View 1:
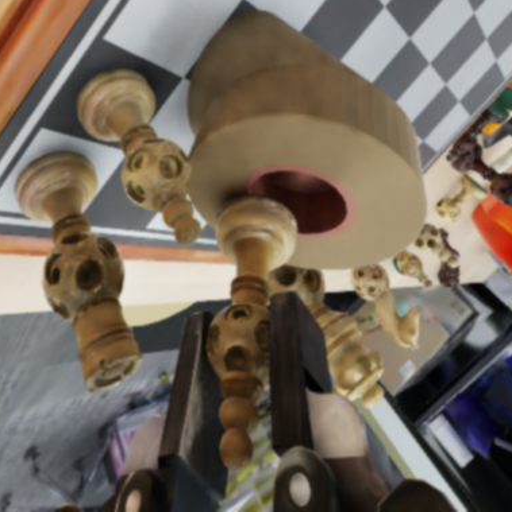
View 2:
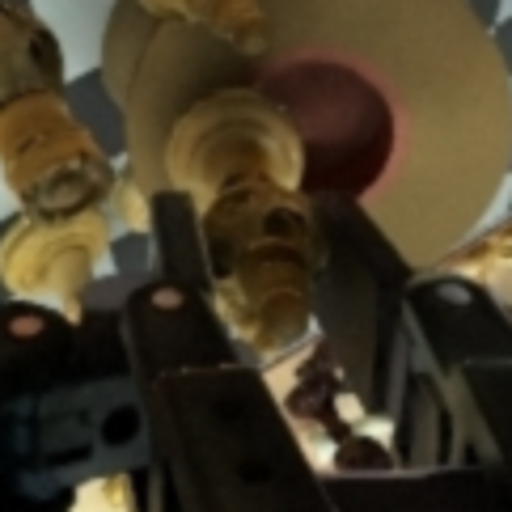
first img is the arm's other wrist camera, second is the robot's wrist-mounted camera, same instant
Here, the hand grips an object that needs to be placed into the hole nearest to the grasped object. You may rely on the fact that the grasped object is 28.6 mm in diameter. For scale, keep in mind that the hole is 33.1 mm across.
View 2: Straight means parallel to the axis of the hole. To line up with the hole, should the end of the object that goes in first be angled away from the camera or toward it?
toward

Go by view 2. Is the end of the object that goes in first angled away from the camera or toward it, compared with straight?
away

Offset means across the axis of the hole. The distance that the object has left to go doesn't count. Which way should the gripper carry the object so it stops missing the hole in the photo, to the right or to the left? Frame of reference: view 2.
It should carry it to the right.

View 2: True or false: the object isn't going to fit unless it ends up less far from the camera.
True

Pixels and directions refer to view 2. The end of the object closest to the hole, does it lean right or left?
It leans left.
